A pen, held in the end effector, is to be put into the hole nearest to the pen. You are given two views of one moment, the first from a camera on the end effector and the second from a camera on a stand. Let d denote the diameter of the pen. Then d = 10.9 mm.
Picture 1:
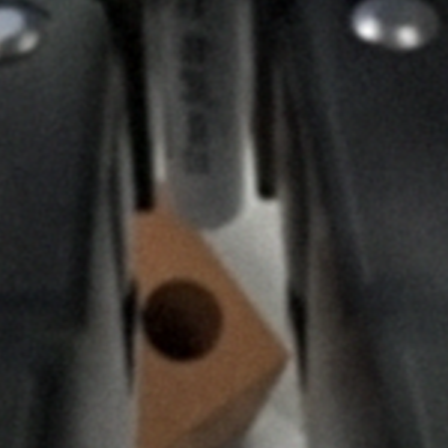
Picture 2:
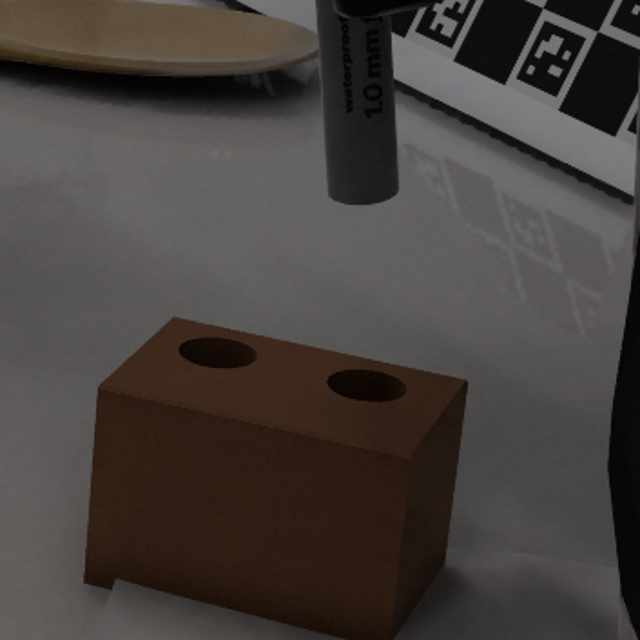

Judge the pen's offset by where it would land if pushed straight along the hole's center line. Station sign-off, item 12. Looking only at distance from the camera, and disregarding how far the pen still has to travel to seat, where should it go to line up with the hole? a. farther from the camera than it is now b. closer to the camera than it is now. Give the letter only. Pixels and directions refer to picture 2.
b
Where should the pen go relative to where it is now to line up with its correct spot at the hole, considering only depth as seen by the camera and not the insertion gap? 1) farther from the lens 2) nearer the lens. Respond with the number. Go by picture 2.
2
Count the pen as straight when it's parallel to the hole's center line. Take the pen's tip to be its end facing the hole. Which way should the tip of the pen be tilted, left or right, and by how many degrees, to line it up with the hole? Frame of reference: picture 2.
Left, 9 degrees
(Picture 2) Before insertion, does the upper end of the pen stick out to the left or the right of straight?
left
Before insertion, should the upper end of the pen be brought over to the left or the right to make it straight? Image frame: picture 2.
right
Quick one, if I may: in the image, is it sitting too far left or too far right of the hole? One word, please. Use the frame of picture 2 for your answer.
left
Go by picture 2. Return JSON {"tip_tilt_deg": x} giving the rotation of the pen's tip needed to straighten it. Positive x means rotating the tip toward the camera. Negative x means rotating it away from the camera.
{"tip_tilt_deg": 7}
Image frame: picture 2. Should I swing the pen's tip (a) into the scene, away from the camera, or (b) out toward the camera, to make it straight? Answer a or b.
b
